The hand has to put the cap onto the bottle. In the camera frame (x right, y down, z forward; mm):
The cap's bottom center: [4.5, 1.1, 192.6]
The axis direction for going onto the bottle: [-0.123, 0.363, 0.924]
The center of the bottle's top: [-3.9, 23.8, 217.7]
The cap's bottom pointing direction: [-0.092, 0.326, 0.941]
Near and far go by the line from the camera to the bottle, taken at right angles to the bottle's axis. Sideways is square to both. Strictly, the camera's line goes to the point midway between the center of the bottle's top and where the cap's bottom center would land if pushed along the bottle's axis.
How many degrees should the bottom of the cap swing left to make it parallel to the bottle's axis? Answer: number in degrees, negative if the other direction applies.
1
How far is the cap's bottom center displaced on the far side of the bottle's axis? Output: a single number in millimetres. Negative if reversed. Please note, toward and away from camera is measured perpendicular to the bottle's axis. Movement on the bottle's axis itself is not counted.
13
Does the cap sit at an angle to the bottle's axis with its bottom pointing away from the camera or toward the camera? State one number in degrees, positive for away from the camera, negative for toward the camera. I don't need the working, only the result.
3
